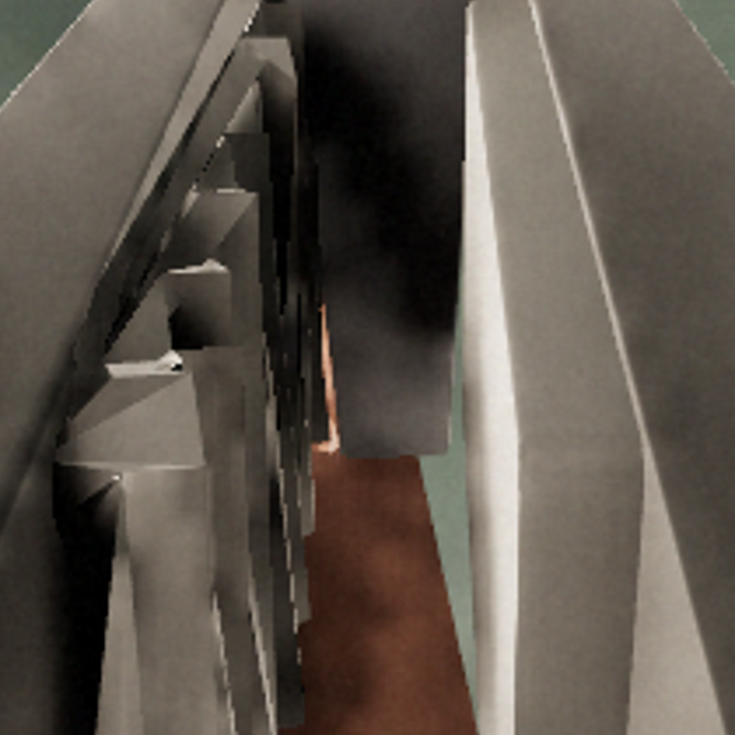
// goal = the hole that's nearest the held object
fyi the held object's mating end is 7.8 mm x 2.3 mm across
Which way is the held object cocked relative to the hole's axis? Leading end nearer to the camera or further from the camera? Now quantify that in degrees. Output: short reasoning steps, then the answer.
If it were straight, the held object would be seen about 59° from end-on
It's seen about 43° from end-on
Its rear end leans 59 - 43 = 16° nearer to the camera, so its leading end points further from the camera
=> further, 16 degrees
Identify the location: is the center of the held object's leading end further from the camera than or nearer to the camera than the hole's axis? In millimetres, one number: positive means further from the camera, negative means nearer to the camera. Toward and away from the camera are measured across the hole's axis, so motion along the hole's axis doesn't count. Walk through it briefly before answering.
Leading end at [394, 443], hole at [263, 425]
Gap along the axis ≈ 1.5 mm
Pushed straight in, it lands at [389, 463]
Its miss has a component of 8.4 px nearer to the camera
Scale that way ≈ 8.14 px/mm
Offset = 8.4 / 8.14 = 1.0 mm
=> -1.0
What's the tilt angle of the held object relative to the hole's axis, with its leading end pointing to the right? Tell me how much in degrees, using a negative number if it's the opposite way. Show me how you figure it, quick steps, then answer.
Leading end at [394, 443]
30 mm back along its center line: [386, 47]
If it were straight, that would be at [508, 2]
The difference has a component of 109.9 px to the left
At about 18.43 px/mm, that's 109.9 / 18.43 = 6.0 mm
Its rear end leans asin(6.0 / 30) = 12° that way, so its leading end points to the right
=> 12
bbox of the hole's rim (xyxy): [188, 400, 337, 451]
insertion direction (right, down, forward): [-0.21, 0.88, 0.42]
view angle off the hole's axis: 58 degrees
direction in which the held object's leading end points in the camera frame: [0.02, 0.77, 0.64]
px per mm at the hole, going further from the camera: 8.1
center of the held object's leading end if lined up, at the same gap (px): [267, 405]
